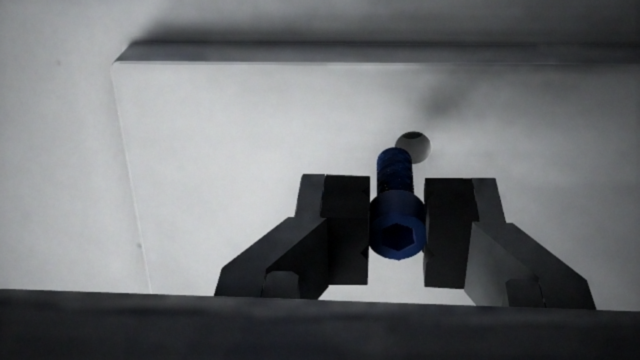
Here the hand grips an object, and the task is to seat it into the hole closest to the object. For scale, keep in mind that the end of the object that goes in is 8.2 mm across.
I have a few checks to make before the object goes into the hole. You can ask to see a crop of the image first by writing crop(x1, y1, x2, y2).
crop(310, 30, 510, 230)
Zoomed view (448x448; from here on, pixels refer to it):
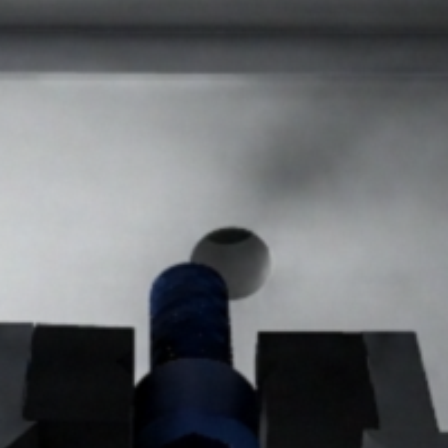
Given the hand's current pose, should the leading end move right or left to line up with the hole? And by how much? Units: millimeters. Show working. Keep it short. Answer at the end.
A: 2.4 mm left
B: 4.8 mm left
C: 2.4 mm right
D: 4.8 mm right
Leading end at (188, 292), hole at (231, 264)
Gap along the axis ≈ 11.0 mm
Pushed straight in, it lands at (187, 246)
Its miss has a component of 42.8 px left
Scale that way ≈ 8.95 px/mm
Offset = 42.8 / 8.95 = 4.8 mm
Answer: D
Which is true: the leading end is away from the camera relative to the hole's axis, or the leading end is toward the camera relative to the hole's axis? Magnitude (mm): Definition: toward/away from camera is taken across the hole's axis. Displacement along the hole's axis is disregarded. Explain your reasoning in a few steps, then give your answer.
Leading end at (188, 292), hole at (231, 264)
Gap along the axis ≈ 11.0 mm
Pushed straight in, it lands at (187, 246)
Its miss has a component of 20.6 px toward the camera
Scale that way ≈ 7.95 px/mm
Offset = 20.6 / 7.95 = 2.6 mm
Answer: 2.6 mm toward
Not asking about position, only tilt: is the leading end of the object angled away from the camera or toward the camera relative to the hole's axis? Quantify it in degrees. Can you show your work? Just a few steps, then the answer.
If it were straight, the object would be seen about 28° from end-on
It's seen about 34° from end-on
Its back end leans 34 - 28 = 6° away from the camera, so its leading end points toward the camera
Answer: 6 degrees toward
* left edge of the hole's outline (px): (190, 266)
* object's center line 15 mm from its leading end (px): (191, 376)
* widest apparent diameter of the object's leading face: 78 px
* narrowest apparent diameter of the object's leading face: 64 px
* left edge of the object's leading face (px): (149, 294)
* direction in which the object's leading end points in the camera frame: [0.06, -0.58, 0.81]
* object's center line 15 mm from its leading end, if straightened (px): (190, 363)
